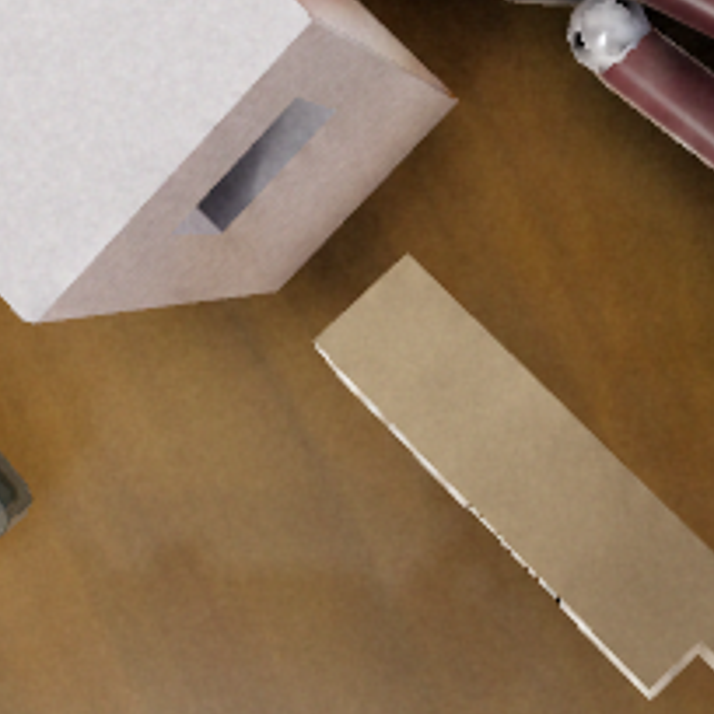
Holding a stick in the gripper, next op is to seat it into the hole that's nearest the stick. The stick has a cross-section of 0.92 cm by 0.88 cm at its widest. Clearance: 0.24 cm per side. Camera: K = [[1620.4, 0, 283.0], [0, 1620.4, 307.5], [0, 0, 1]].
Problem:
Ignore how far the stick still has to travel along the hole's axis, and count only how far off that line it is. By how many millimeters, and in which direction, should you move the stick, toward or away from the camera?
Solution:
6.1 mm away from the camera

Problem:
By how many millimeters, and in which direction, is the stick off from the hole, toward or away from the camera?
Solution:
6.1 mm toward the camera

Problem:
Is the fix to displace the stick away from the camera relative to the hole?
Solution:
Yes

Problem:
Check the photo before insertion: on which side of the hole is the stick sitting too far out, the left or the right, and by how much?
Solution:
The left, 1.7 mm

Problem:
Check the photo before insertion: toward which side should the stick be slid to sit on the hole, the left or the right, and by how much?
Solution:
The right, 1.7 mm

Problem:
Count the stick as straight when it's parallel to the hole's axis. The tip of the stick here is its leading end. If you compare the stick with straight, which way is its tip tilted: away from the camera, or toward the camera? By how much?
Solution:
Away from the camera, 13 degrees

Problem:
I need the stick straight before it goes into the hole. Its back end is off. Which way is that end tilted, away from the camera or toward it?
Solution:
Toward the camera.

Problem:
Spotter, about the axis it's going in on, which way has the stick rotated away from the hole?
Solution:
Clockwise
